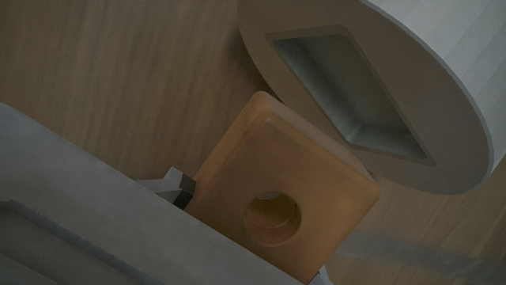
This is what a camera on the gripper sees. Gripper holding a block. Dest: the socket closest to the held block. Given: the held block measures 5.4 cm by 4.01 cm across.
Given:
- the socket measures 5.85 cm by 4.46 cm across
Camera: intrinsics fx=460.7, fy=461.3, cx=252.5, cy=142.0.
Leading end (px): (318, 135)
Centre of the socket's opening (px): (346, 98)
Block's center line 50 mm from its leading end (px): (243, 232)
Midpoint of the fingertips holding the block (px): (238, 225)
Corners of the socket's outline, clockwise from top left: (270, 40), (344, 33), (429, 160), (348, 142)
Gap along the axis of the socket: 15 mm
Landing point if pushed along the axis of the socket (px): (342, 107)
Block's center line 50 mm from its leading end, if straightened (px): (232, 237)

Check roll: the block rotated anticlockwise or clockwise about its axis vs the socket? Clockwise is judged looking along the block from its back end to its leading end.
Anticlockwise

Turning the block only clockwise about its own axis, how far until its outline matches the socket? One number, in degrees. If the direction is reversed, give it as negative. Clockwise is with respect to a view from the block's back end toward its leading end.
+14

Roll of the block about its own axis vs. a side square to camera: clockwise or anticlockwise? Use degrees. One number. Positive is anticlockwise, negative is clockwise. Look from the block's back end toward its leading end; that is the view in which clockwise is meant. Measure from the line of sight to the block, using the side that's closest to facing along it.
-19

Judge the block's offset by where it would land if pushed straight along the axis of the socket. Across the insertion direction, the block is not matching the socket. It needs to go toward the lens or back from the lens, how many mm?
Toward the lens, 10 mm.

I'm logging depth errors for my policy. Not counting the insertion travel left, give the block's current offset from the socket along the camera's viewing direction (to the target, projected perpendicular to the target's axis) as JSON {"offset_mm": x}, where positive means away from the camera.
{"offset_mm": 10}

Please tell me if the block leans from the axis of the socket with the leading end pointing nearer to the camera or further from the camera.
Nearer
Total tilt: 27°
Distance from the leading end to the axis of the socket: 10 mm
